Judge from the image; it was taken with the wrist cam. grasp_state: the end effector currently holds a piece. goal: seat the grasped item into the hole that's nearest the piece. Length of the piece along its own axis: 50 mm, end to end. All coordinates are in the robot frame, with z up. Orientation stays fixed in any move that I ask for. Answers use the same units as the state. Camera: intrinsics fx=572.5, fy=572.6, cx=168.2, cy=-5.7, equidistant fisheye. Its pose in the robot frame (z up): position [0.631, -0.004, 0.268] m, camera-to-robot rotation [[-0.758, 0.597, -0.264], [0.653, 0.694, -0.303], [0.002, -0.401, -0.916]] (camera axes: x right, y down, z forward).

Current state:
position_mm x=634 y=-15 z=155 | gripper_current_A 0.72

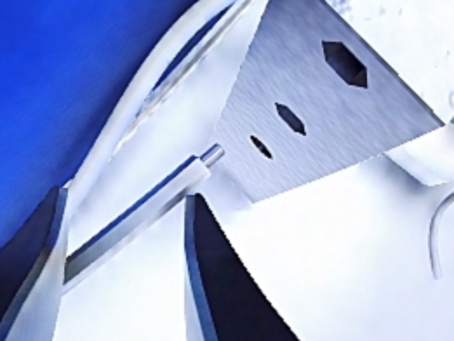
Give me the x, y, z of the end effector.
x=634 y=-15 z=155

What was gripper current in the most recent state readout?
0.72 A
